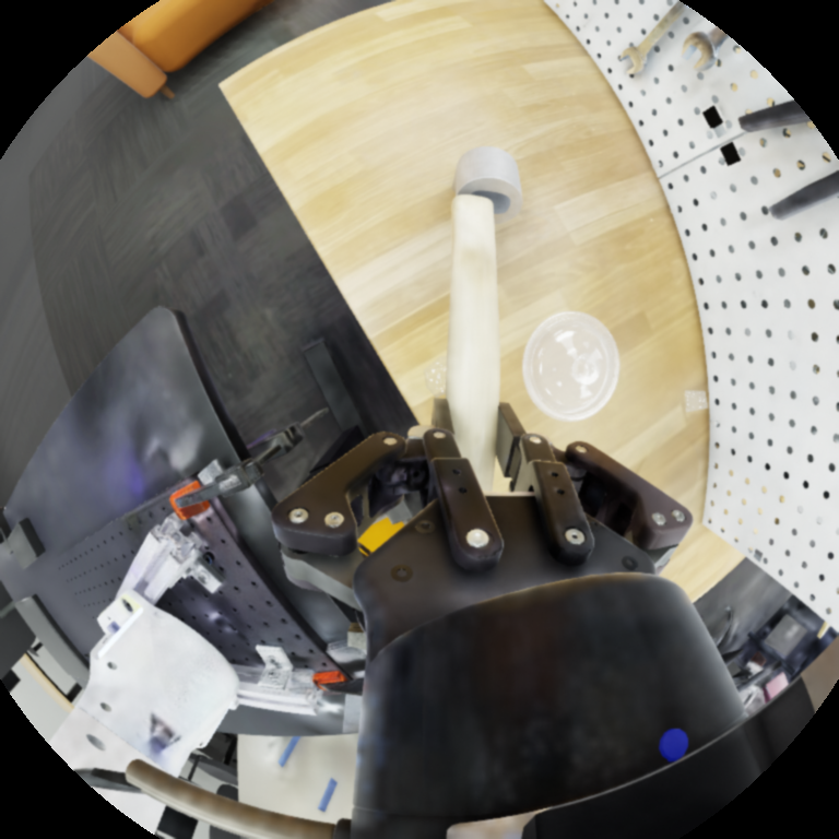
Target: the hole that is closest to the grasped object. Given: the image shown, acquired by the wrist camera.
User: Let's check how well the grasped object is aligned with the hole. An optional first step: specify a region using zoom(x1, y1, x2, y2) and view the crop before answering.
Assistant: zoom(360, 140, 540, 320)
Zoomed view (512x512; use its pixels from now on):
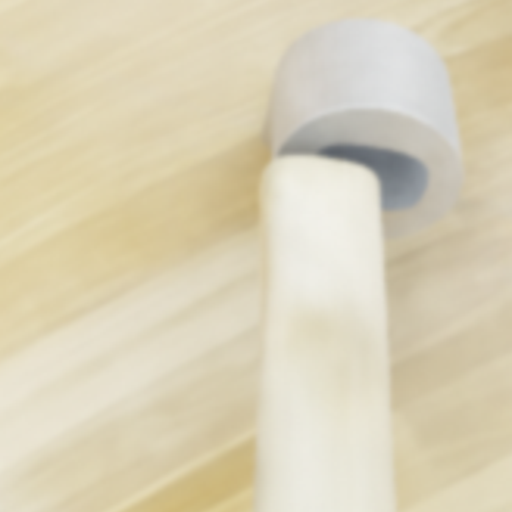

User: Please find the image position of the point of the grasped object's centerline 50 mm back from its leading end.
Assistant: x=322, y=346

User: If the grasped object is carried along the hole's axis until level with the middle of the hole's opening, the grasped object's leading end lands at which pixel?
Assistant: x=319, y=176

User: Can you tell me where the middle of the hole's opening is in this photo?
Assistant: x=368, y=178

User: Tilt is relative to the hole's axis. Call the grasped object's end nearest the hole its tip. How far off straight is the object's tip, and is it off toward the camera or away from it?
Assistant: 3°, toward the camera

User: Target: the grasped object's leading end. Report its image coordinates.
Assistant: x=319, y=182

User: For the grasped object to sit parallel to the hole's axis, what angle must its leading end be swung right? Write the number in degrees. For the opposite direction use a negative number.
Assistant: 1
